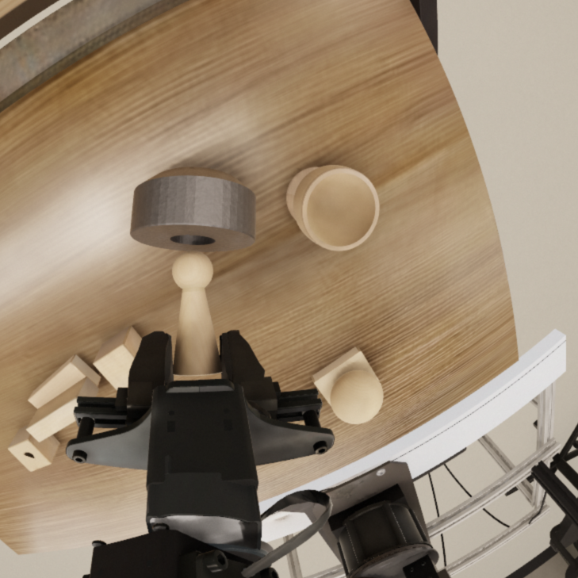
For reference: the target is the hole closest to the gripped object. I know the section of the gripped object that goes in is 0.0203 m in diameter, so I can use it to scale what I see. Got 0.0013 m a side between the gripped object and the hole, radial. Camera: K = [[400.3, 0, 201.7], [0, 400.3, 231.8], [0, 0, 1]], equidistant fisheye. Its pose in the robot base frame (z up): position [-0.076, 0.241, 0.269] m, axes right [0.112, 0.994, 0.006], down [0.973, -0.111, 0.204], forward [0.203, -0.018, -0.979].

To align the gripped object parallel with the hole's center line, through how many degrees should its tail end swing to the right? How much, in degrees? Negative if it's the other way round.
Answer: -5

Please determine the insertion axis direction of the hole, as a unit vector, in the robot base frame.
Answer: [-0.89, 0.15, -0.42]

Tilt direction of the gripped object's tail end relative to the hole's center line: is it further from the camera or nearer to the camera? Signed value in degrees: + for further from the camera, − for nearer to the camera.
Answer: -1

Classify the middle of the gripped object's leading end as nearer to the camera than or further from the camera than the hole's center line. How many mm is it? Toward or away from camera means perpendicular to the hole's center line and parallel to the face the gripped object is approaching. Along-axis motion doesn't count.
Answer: Can't tell exactly from this view: probably between 8.0 mm nearer and 3.0 mm further. A closer look or another angle would help.

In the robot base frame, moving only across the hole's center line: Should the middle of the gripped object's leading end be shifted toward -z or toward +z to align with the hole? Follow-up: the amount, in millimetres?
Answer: Hard to tell from this view: probably between 2.0 mm -z and 9.0 mm +z. I'd look again from closer, or from another side.

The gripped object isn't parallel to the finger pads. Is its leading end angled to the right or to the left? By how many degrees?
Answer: Left, 1°

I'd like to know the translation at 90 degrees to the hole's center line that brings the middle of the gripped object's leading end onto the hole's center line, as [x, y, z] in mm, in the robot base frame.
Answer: [0.3, 0.2, -0.5]

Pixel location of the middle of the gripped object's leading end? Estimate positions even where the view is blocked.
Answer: (191, 250)

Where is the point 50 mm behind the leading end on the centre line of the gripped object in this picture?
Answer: (196, 351)

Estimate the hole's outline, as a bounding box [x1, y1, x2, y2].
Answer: [170, 235, 215, 244]

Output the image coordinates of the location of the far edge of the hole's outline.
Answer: (192, 244)

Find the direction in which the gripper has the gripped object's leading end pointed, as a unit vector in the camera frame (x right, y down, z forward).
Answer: [-0.05, -0.97, 0.24]

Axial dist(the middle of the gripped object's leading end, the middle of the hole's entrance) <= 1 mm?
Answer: No

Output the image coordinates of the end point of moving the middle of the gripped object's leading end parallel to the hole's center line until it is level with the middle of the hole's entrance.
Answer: (192, 240)

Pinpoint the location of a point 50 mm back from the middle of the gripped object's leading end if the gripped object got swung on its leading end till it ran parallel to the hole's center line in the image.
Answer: (186, 351)
